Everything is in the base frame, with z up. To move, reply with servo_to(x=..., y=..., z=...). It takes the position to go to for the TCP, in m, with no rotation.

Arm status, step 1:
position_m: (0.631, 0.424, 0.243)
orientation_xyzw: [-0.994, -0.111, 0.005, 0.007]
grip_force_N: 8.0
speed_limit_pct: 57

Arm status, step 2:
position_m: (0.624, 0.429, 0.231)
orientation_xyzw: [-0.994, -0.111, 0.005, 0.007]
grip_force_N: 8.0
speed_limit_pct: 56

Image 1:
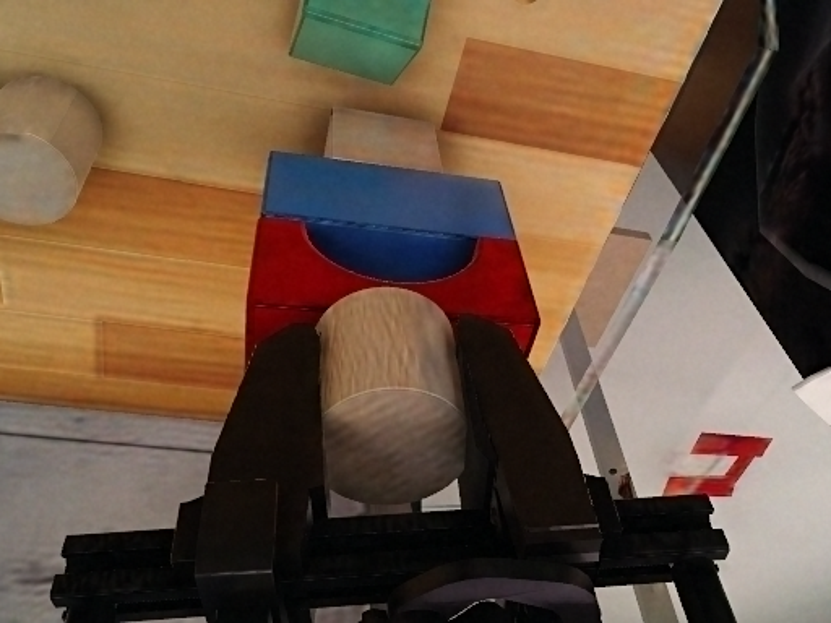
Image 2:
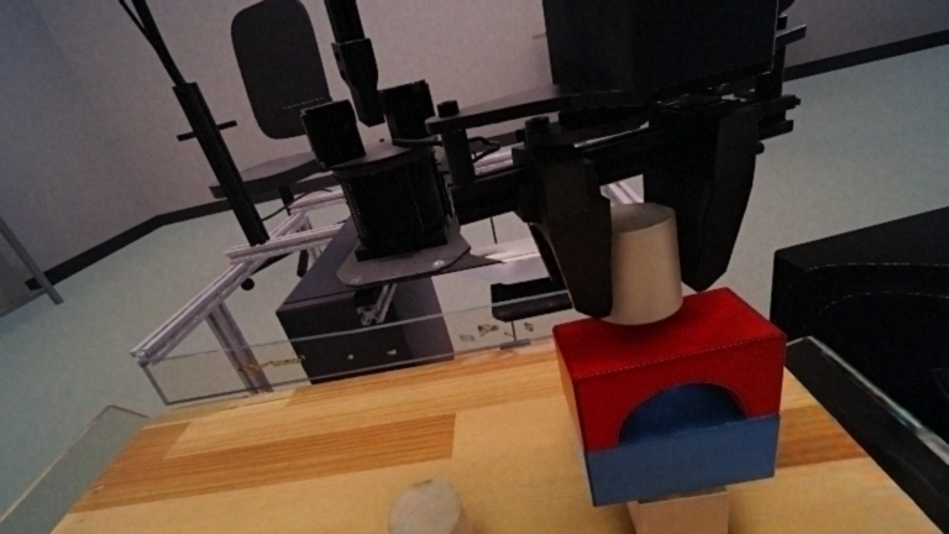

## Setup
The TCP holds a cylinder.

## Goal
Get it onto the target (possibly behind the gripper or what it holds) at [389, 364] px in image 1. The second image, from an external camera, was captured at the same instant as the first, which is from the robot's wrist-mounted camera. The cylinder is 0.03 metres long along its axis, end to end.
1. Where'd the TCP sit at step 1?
(0.631, 0.424, 0.243)
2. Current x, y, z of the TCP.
(0.624, 0.429, 0.231)
